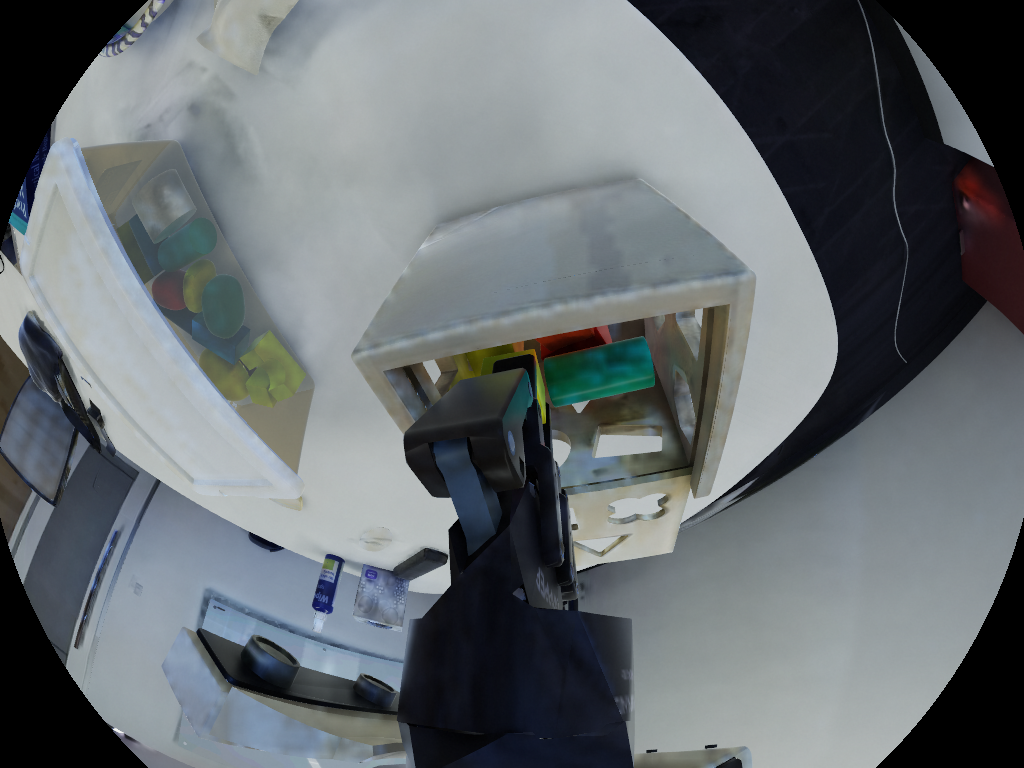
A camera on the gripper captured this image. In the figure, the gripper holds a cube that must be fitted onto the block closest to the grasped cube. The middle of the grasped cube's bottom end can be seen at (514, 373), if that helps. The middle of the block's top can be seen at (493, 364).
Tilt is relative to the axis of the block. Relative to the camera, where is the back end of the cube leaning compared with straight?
Toward the camera
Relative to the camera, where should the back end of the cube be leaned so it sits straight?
Away from the camera
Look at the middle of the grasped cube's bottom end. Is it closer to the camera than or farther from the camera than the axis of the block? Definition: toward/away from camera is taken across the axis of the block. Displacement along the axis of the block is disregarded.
closer
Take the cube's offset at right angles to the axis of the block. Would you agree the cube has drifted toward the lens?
Yes
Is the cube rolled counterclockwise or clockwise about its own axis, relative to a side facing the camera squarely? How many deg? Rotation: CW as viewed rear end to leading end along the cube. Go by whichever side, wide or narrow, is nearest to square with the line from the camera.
counterclockwise, 17 deg
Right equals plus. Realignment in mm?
-12.8 mm
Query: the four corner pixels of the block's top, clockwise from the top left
(462, 350), (510, 340), (523, 377), (479, 385)
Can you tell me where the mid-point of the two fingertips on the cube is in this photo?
(522, 385)
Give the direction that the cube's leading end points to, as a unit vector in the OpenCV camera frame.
[0.04, -0.64, 0.77]
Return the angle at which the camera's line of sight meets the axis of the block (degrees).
40 deg
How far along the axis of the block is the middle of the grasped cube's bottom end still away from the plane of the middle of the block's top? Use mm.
10.4 mm
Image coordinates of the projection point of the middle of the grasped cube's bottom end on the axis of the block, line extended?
(492, 375)
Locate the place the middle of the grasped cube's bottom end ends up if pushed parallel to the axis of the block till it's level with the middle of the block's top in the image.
(515, 362)
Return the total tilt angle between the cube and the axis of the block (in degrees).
3 deg
